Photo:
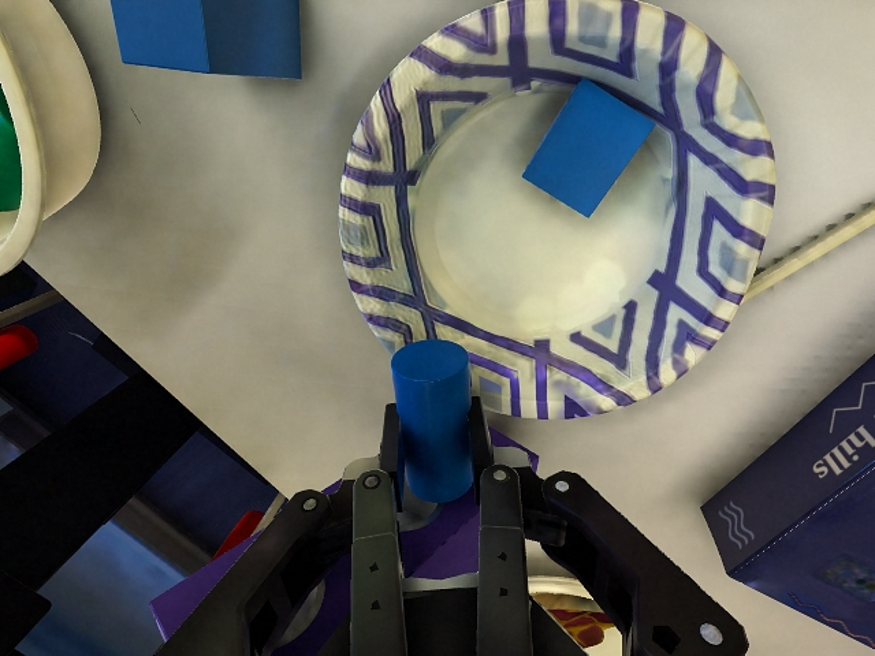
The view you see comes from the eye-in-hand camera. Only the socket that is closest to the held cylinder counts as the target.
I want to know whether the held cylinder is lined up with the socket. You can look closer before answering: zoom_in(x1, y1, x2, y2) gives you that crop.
zoom_in(320, 330, 620, 630)
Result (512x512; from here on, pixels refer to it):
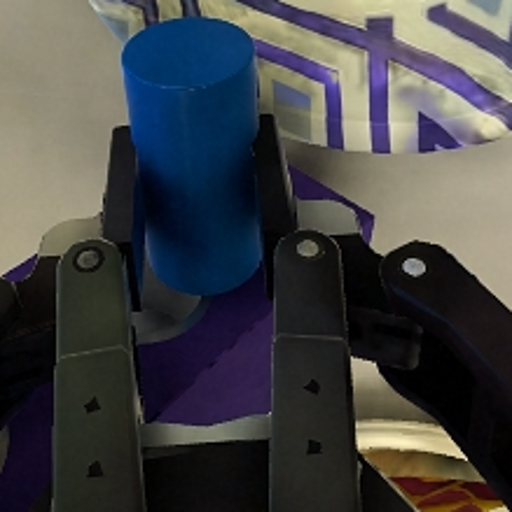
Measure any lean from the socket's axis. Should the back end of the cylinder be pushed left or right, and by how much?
Right, 6.6°
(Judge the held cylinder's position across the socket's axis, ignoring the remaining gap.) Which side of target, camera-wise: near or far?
Far.
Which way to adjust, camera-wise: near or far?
Near.
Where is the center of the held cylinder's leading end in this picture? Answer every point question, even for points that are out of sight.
(205, 250)
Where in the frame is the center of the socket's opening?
(142, 281)
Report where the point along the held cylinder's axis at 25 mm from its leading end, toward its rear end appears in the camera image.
(198, 174)
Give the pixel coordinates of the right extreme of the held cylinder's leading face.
(263, 247)
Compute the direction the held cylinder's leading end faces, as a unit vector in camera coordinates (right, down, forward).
[0.07, 0.88, 0.47]
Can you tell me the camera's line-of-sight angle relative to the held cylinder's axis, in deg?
43.9
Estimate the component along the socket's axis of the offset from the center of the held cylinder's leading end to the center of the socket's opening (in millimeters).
2.5
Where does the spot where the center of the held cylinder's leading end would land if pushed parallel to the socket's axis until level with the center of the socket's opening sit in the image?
(205, 257)
